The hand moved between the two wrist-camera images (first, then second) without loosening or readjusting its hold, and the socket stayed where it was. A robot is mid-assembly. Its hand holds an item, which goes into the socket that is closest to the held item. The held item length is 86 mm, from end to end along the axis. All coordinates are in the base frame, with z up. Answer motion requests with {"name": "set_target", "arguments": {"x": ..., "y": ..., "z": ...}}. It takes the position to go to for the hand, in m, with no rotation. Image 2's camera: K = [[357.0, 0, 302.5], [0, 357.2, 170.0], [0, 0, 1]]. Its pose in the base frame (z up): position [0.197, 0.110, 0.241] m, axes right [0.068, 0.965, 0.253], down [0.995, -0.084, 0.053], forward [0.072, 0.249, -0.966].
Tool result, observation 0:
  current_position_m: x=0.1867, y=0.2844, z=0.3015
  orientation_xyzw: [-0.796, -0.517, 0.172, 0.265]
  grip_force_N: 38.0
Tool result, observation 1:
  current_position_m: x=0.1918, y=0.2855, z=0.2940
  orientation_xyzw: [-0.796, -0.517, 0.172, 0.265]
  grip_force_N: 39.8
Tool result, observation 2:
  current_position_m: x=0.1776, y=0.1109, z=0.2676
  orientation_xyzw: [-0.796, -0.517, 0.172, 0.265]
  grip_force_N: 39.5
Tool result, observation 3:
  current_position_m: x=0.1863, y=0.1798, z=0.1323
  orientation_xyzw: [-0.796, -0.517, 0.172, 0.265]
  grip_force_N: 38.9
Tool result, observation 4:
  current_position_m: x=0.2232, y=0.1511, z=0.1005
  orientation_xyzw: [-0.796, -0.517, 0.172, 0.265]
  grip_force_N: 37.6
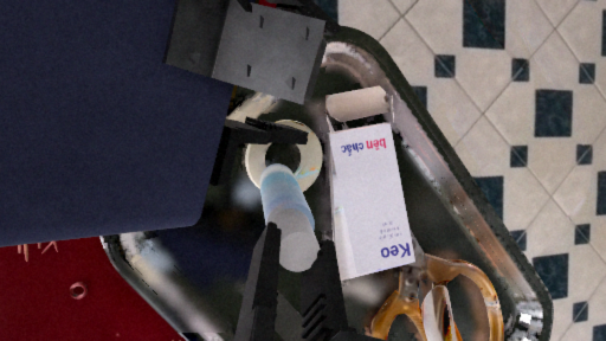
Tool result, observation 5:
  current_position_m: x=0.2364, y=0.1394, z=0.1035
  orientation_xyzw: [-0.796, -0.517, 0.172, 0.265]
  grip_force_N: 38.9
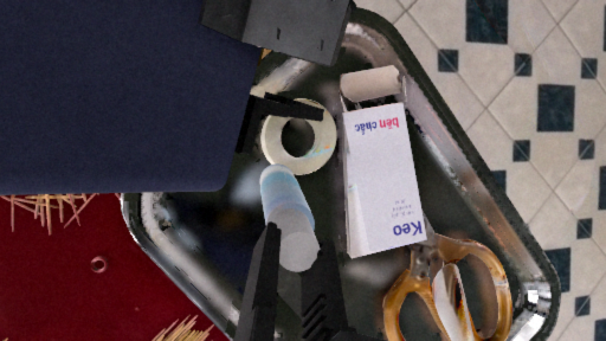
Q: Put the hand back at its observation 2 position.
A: {"name": "set_target", "arguments": {"x": 0.1776, "y": 0.1109, "z": 0.2676}}
